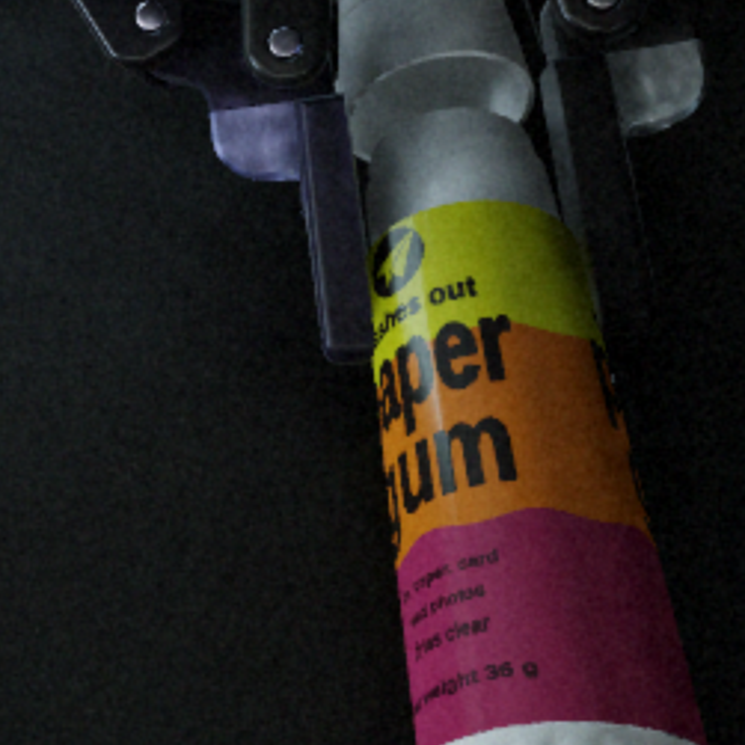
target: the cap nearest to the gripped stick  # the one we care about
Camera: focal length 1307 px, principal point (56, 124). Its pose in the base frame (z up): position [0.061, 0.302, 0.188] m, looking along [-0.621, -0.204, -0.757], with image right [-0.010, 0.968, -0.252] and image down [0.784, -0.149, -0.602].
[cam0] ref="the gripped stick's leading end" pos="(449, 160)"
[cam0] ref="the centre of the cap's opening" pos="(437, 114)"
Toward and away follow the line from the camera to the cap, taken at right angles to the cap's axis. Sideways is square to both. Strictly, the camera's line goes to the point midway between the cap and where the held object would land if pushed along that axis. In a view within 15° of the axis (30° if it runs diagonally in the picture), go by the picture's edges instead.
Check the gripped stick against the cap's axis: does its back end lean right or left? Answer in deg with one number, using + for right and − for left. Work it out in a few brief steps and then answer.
Leading end at (449, 160)
50 mm back along its center line: (503, 451)
If it were straight, that would be at (539, 464)
The difference has a component of 30.8 px left
At about 8.04 px/mm, that's 30.8 / 8.04 = 3.8 mm
Its back end leans asin(3.8 / 50) = 4° that way, so its leading end points right
=> -4
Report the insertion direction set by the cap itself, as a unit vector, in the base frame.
[-1.00, -0.06, 0.00]
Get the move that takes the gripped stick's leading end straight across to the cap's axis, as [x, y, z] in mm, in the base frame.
[0.0, 0.3, -0.5]
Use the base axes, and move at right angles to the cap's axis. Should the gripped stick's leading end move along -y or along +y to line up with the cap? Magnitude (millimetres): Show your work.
Move right ≈ 0.3 mm, along [-0.05, 0.99, 0.14]
Move farther from the camera ≈ 0.5 mm, along [-0.01, 0.14, -0.99]
y: 0.3 × 0.99 + 0.5 × 0.14 = 0.4 mm
=> 0.4 mm +y
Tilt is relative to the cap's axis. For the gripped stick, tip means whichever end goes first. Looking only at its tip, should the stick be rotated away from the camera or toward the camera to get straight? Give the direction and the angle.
Toward the camera, 6°
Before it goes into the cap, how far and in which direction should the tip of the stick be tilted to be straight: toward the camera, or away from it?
6° toward the camera
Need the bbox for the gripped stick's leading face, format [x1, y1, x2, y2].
[368, 105, 533, 210]
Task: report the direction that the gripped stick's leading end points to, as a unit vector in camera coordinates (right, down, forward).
[0.07, -0.73, 0.68]
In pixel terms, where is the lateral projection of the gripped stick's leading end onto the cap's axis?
(452, 161)
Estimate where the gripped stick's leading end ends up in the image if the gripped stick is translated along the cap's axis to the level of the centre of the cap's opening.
(435, 112)
